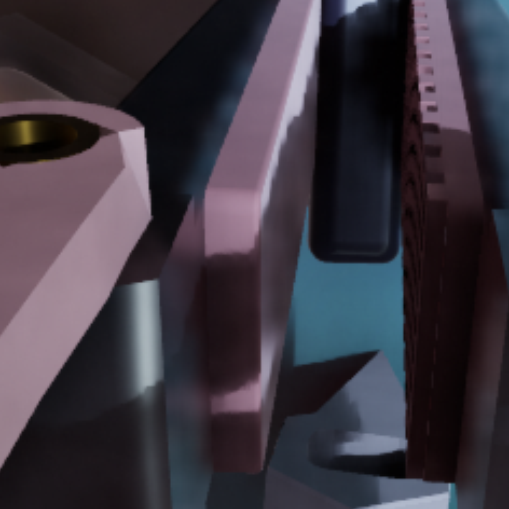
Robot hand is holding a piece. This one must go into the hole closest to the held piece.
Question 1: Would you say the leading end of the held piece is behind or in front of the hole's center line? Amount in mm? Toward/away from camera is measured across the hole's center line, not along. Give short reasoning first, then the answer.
Leading end at (352, 261), hole at (363, 452)
Gap along the axis ≈ 21.6 mm
Pushed straight in, it lands at (333, 432)
Its miss has a component of 17.1 px away from the viewer
Scale that way ≈ 4.42 px/mm
Offset = 17.1 / 4.42 = 3.9 mm
Final answer: 3.9 mm behind

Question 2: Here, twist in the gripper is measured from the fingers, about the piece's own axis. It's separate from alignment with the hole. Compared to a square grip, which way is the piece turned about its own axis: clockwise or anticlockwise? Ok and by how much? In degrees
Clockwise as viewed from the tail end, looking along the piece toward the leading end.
10° anticlockwise

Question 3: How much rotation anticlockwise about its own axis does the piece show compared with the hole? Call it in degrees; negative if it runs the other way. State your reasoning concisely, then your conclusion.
Across its leading end, its midline runs from (308, 260) to (396, 262)
Matched to the hole, that would run from (308, 258) to (397, 264)
So it's rolled about 14° anticlockwise
Final answer: 14

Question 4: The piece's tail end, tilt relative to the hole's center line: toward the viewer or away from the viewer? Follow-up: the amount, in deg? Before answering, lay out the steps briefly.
If it were straight, the piece would be seen about 70° from end-on
It's seen about 79° from end-on
Its tail end leans 79 - 70 = 9° away from the viewer, so its leading end points toward the viewer
Final answer: 9° away

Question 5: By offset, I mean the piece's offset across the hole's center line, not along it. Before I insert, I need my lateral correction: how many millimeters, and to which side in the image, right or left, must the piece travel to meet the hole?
3.7 mm, right

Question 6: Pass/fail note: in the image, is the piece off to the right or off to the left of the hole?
Off to the left

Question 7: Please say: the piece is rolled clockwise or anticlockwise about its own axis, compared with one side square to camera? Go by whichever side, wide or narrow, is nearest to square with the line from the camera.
Anticlockwise

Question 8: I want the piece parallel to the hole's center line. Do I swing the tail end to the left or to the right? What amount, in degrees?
4° right

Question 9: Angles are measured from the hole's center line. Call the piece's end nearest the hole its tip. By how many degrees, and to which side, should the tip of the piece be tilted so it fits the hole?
4° to the left
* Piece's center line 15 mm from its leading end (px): (359, 124)
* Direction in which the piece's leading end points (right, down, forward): [-0.05, 0.98, 0.20]
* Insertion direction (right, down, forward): [-0.11, 0.93, 0.36]
